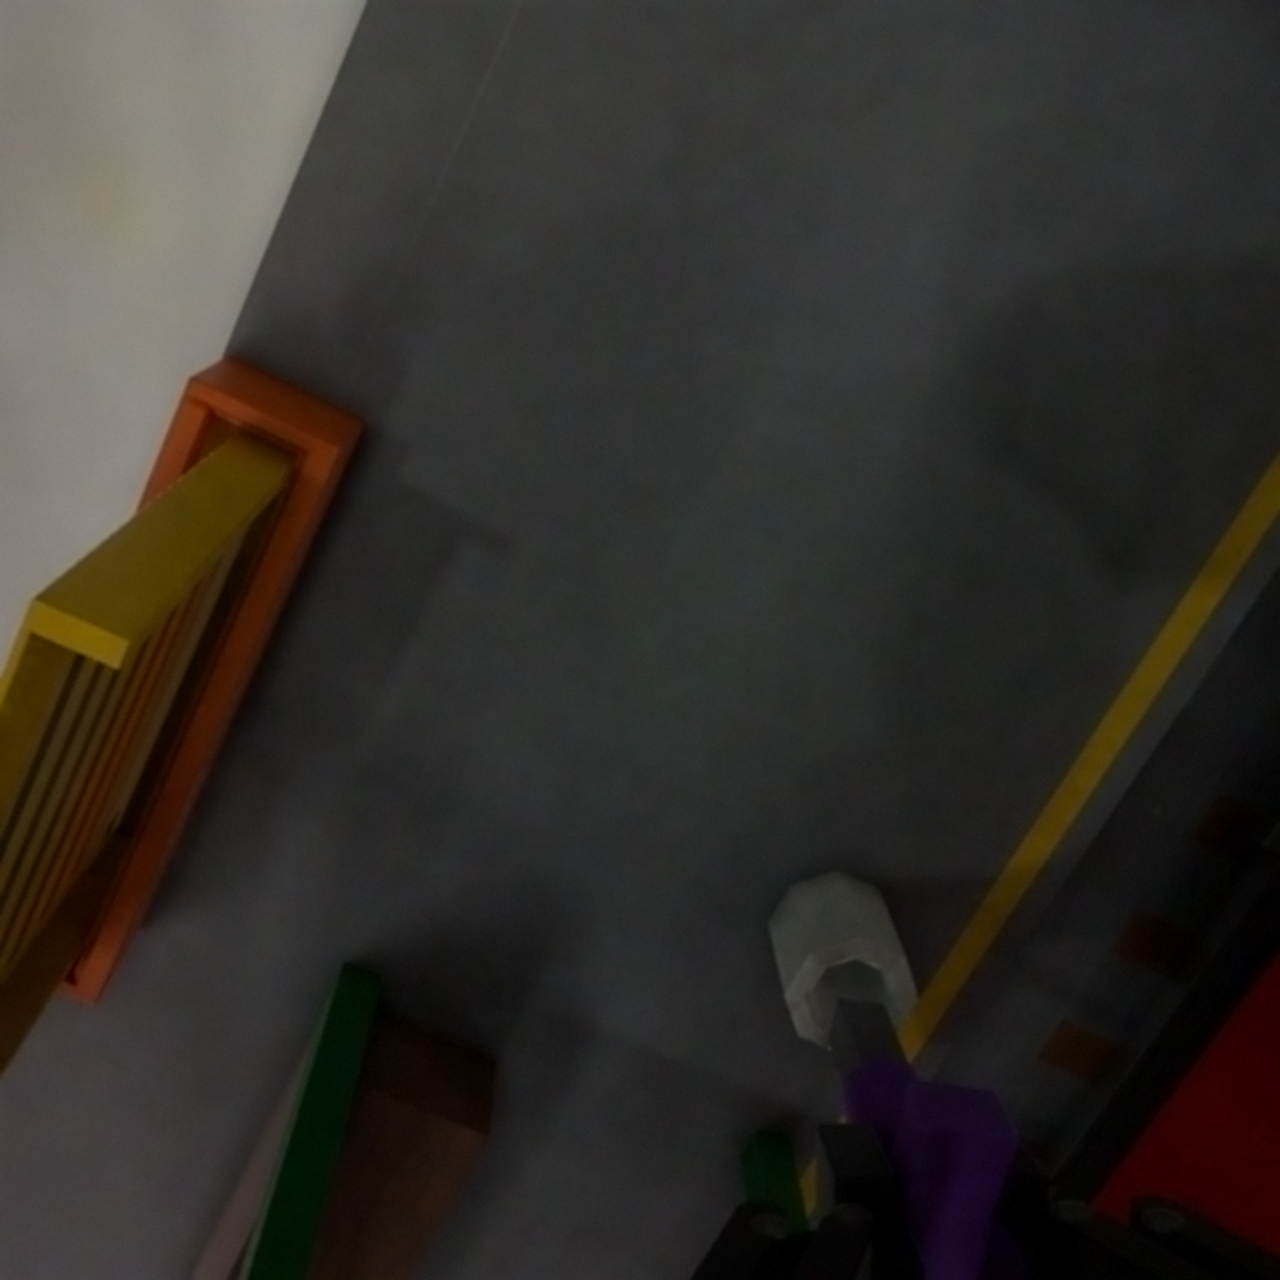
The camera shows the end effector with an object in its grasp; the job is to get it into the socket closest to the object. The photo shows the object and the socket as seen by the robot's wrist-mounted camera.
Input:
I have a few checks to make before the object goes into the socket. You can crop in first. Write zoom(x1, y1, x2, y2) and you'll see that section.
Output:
zoom(650, 880, 1010, 1240)
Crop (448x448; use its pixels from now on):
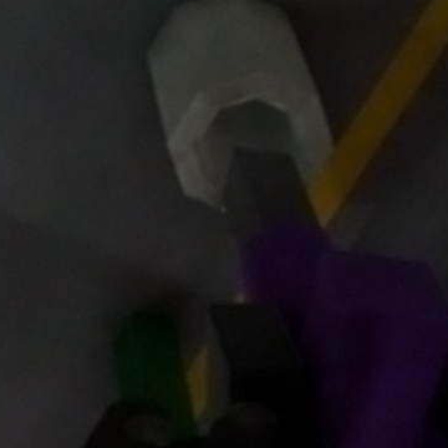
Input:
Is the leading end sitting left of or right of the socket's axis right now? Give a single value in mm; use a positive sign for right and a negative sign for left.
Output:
-0.6
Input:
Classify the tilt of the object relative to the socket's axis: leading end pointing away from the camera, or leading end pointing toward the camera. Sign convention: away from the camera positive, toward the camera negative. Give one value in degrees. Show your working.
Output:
Leading end at (253, 166)
50 mm back along its center line: (339, 402)
If it were straight, that would be at (338, 442)
The difference has a component of 36.2 px toward the camera
At about 7.52 px/mm, that's 36.2 / 7.52 = 4.8 mm
Its back end leans asin(4.8 / 50) = 6° that way, so its leading end points away from the camera
Answer: +6
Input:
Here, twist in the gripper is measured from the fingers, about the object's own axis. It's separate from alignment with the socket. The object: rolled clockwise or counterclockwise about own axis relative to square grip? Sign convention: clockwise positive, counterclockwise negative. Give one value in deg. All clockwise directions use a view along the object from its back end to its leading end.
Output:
+10
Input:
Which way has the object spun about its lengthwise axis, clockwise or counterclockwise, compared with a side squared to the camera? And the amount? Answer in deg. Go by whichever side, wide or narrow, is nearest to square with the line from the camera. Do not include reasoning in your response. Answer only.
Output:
30° clockwise
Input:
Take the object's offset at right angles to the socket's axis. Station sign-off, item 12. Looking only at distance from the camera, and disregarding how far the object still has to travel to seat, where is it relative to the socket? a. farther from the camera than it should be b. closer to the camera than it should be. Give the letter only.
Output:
b
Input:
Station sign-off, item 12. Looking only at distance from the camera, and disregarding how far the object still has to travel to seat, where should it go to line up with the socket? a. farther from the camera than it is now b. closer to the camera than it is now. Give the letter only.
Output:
a
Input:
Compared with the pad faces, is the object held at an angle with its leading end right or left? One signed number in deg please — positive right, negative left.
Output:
0
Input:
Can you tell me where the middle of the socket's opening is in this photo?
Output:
(251, 146)
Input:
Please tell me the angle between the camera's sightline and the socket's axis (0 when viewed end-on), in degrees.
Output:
35
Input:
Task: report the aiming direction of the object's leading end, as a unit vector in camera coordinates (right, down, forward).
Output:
[-0.03, -0.23, 0.97]
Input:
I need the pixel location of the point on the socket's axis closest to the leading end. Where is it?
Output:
(266, 193)
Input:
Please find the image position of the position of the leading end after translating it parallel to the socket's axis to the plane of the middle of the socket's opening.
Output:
(239, 120)
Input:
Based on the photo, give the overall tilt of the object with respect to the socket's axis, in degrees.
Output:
6
